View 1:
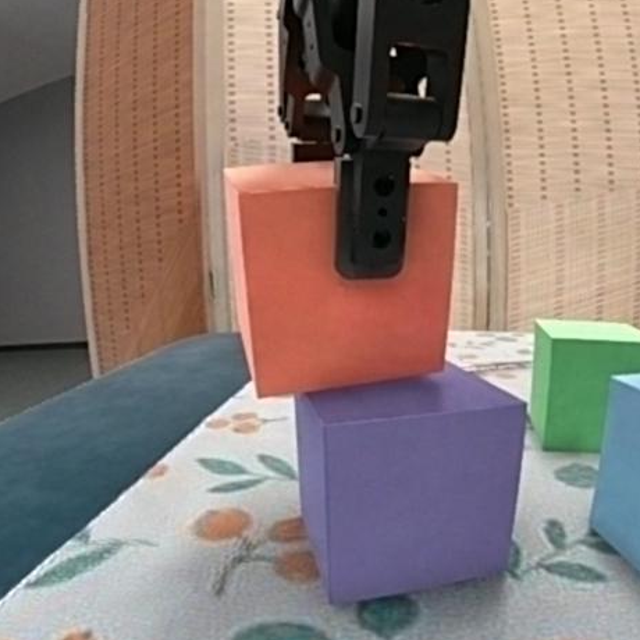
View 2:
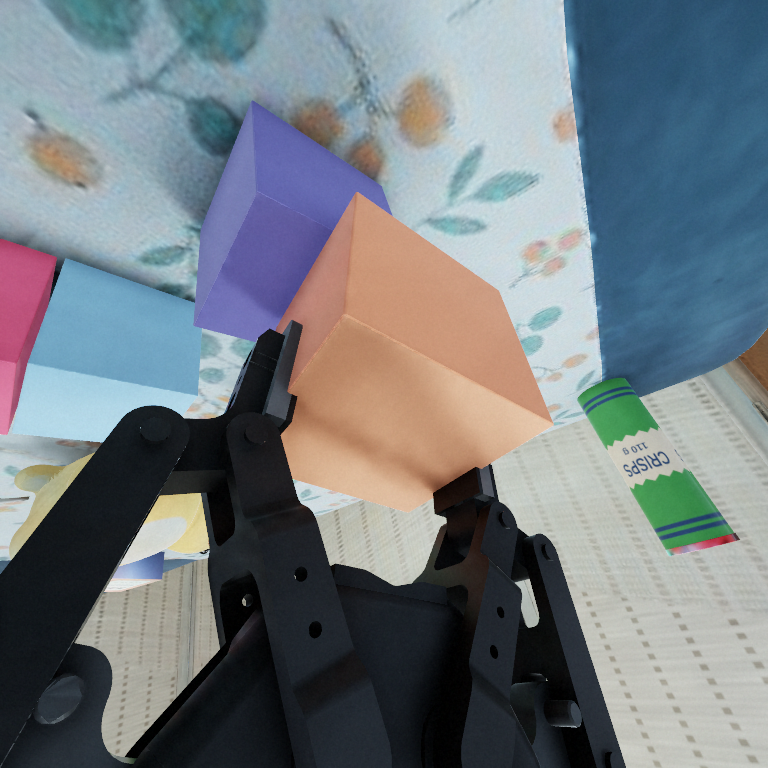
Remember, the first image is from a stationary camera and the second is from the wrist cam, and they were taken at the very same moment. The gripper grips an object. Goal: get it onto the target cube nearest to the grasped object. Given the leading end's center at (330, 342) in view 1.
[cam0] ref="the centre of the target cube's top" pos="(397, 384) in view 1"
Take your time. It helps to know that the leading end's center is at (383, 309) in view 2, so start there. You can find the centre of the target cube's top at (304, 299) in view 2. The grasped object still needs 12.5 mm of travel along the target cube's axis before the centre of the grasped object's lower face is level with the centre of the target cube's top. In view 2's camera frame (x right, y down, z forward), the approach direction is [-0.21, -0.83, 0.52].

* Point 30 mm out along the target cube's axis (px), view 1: (397, 304)
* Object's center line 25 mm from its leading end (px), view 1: (329, 285)
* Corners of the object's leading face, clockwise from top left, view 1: (238, 320), (382, 303), (444, 372), (257, 400)
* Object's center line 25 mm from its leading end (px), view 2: (384, 347)
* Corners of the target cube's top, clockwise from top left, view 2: (257, 190), (415, 272), (330, 362), (192, 326)
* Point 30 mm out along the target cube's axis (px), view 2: (311, 353)
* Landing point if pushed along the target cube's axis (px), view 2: (377, 289)
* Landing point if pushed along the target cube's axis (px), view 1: (331, 372)
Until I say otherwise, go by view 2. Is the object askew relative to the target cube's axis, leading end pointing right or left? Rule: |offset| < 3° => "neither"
Right
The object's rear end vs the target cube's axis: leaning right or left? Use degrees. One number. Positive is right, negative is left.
-10.4
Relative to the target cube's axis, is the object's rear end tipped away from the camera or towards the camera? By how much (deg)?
12.2° towards
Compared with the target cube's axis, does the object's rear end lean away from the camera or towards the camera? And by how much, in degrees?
12.2° towards
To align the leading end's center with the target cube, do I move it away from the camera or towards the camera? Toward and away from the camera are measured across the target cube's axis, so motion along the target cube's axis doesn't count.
Towards
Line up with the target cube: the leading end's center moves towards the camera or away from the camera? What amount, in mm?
2.5 mm towards
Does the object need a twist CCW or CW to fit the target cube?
It needs a 2.6° twist CW.
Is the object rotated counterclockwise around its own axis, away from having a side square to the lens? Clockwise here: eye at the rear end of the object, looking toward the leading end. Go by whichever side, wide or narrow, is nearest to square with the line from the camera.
No
